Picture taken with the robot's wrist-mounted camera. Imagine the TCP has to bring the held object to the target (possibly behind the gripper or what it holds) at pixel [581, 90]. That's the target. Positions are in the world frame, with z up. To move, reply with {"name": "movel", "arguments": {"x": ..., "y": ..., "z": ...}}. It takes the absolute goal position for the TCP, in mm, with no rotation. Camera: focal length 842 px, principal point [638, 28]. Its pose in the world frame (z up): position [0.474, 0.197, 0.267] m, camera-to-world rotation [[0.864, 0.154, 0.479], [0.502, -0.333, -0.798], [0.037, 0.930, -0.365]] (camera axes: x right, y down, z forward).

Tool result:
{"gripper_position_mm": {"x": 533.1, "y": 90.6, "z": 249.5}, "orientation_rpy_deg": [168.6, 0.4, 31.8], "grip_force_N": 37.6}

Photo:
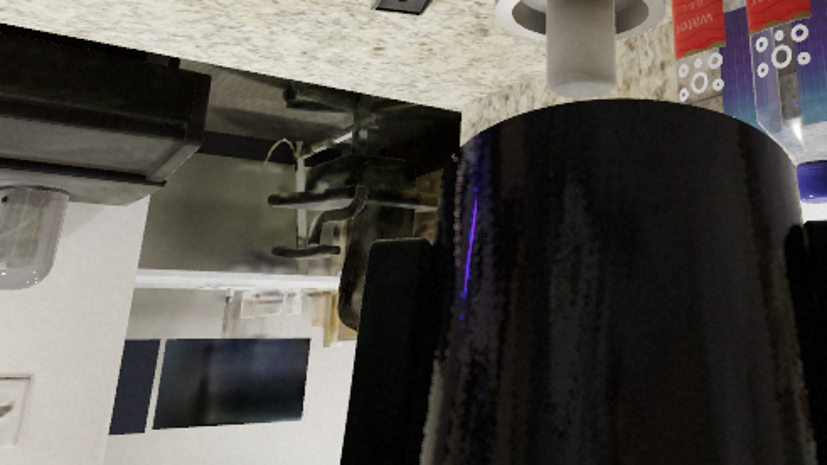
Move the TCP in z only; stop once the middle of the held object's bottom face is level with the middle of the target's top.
{"name": "movel", "arguments": {"x": 533.1, "y": 90.6, "z": 229.3}}

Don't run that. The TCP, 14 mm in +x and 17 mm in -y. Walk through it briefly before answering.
Now at {"x": 533.1, "y": 90.6, "z": 249.5}
Move by {"x": 14.0, "y": -17.0, "z": 0.0}
x: 533.1 + 14.0 = 547.1
y: 90.6 - 17.0 = 73.6
z: 249.5 + 0.0 = 249.5
Answer: {"name": "movel", "arguments": {"x": 547.1, "y": 73.6, "z": 249.5}}
